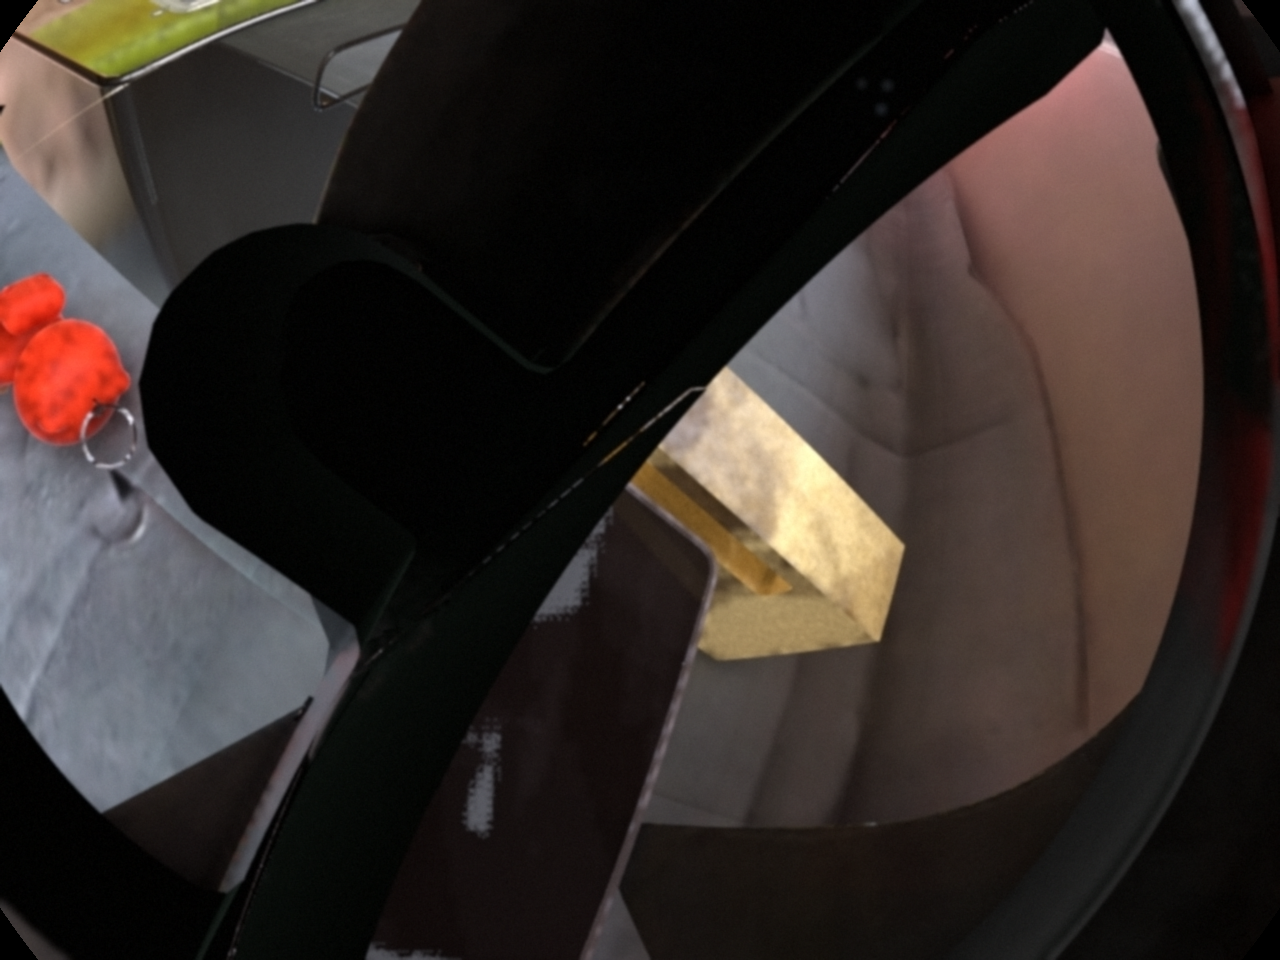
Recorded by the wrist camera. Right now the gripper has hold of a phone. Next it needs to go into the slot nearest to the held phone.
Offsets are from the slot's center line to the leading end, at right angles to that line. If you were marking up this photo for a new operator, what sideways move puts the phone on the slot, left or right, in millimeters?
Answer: Right, 17.7 mm

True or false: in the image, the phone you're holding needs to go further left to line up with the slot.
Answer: False

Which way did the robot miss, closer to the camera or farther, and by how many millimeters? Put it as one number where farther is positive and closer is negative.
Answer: -1.1 mm

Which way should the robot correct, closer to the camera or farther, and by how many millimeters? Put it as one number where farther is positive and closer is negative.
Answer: +1.1 mm

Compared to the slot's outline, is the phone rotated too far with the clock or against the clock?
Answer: with

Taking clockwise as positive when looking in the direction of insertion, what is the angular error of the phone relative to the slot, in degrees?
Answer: 6°

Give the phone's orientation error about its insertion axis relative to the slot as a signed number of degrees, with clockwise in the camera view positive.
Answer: 6°

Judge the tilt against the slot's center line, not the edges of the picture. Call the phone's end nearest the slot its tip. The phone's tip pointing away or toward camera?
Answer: away

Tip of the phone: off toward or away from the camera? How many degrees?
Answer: Away, 6°

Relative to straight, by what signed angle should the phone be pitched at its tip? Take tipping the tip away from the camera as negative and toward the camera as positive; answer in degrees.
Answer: +6°

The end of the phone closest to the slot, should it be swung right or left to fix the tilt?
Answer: It should be swung right.

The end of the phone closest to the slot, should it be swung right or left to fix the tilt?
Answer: It should be swung right.

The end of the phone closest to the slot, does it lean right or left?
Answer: It leans left.
